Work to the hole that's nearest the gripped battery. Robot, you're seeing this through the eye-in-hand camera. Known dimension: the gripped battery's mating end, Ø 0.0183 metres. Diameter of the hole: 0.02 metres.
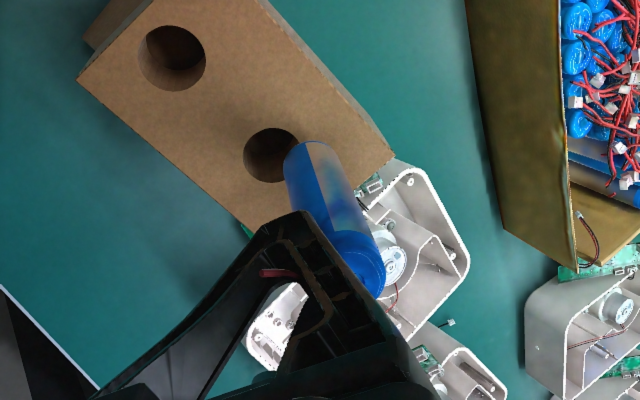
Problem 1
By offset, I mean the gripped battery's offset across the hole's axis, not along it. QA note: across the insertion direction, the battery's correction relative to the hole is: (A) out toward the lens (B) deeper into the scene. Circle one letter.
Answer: A

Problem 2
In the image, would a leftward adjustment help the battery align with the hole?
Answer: Yes

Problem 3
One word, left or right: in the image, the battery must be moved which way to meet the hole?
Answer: left

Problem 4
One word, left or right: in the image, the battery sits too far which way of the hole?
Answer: right
